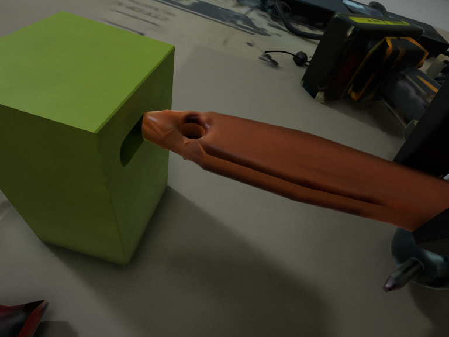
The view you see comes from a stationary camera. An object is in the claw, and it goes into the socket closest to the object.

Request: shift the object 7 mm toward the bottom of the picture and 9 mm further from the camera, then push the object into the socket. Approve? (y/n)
Yes. It's already straight, so go ahead.
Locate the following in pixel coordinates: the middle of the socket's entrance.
(136, 138)
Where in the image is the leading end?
(141, 119)
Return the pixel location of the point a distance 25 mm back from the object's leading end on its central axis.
(214, 141)
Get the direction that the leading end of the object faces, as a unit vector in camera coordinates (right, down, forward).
[-0.96, -0.29, 0.00]
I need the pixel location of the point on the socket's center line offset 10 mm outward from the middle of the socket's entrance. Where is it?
(162, 146)
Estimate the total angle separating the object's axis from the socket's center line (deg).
1°
